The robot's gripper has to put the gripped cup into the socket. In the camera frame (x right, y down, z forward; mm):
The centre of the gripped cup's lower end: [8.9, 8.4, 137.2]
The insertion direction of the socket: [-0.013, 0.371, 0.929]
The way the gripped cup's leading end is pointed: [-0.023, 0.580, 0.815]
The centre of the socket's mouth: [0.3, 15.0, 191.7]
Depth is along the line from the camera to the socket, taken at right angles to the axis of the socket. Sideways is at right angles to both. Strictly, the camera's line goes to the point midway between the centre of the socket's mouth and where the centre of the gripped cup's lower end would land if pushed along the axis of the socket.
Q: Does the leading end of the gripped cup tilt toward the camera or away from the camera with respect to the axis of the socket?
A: toward
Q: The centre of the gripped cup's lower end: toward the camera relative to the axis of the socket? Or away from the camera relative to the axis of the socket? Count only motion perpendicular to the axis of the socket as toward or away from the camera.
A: toward
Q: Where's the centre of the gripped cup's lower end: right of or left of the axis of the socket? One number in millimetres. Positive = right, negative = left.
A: 9.7
